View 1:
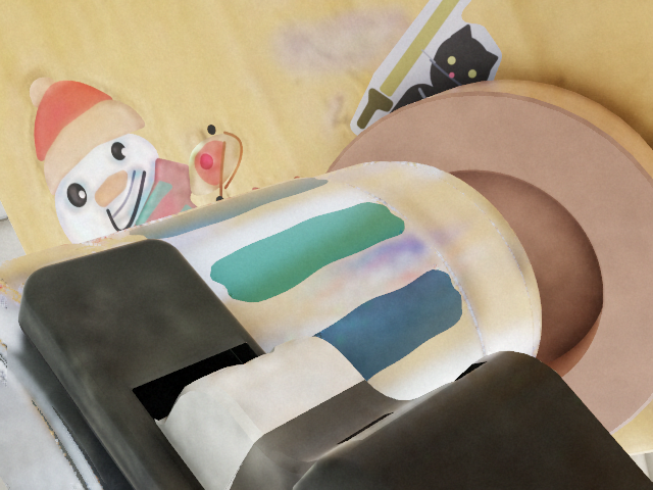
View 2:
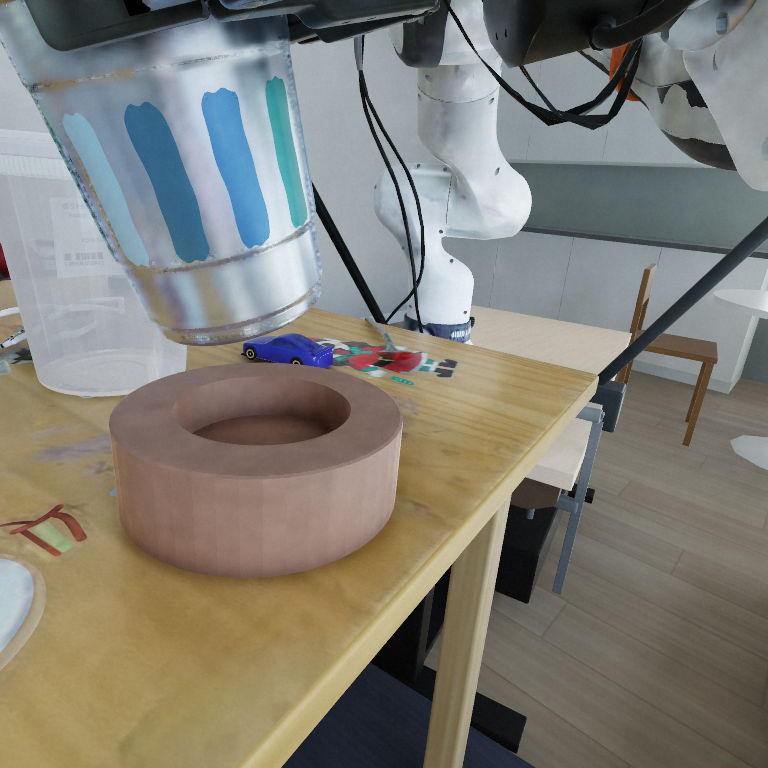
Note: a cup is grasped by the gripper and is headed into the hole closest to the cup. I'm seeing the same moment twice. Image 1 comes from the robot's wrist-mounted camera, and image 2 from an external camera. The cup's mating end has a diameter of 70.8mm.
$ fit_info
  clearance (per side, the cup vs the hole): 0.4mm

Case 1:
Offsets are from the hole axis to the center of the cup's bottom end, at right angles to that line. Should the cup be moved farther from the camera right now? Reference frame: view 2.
No
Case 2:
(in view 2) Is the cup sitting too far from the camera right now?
Yes
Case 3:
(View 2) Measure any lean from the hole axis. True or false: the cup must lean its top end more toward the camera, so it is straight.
False
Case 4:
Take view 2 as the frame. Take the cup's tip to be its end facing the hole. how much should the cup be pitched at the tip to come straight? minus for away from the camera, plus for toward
+11°
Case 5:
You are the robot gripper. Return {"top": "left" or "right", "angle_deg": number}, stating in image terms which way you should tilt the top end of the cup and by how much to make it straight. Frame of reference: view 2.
{"top": "right", "angle_deg": 15}
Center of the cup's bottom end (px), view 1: x=422, y=288
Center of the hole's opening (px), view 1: x=475, y=288
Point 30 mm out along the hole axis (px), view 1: x=449, y=325
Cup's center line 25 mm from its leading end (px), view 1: x=359, y=327
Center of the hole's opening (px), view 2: x=264, y=405
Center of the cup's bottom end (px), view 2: x=242, y=306
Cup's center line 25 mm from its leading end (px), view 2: x=223, y=246
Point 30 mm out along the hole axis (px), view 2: x=264, y=335
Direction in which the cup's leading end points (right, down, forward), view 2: [0.13, 0.82, 0.56]
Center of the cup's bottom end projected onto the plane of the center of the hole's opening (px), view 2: x=243, y=396
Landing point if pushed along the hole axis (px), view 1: x=461, y=245
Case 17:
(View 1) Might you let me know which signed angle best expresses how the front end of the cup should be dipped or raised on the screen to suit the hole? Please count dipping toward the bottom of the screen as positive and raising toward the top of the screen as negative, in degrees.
+6°
